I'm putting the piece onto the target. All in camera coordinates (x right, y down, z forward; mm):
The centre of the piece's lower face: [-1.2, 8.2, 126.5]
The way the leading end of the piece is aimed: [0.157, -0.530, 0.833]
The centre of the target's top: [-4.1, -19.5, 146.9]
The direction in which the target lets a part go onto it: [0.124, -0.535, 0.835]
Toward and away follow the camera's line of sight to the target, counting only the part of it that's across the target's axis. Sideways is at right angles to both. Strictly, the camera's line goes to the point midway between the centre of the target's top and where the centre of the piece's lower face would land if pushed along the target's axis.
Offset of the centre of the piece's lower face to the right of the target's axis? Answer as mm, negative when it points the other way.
9.6
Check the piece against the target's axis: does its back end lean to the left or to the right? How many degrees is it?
2° left
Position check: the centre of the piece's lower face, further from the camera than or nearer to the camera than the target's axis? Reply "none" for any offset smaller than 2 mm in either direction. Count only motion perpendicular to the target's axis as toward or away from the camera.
further
